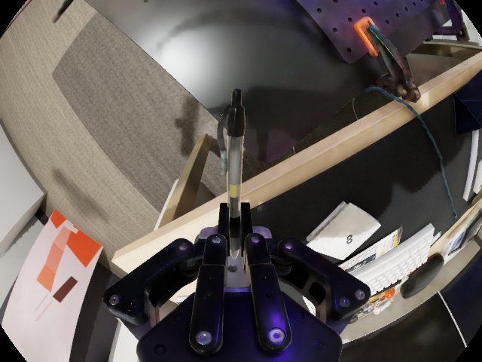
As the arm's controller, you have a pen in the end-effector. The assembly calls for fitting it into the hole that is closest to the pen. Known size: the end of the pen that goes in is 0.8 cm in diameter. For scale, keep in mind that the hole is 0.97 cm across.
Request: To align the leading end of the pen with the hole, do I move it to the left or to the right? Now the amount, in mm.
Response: Left, 2.0 mm
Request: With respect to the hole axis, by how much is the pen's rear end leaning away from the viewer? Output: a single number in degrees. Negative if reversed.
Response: 0
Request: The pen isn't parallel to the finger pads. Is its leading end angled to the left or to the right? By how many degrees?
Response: 0°
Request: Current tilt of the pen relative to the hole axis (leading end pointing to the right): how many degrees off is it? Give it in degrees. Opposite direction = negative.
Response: -1
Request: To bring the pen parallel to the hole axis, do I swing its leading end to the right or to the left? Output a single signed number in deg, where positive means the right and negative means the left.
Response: +1
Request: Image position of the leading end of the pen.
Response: (234, 257)
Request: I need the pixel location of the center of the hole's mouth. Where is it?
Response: (232, 268)
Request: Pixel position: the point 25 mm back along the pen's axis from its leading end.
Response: (234, 240)
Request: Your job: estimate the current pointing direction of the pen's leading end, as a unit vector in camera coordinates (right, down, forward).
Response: [-0.03, 0.86, 0.51]
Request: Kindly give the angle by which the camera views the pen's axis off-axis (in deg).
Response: 37°
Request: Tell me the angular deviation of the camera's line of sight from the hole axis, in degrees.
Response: 33°
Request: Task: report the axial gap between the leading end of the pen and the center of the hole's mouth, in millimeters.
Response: 22.1 mm
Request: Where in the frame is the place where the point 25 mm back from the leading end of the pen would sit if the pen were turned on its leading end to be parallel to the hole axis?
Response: (233, 240)
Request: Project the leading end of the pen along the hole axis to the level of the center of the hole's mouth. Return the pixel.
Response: (234, 270)
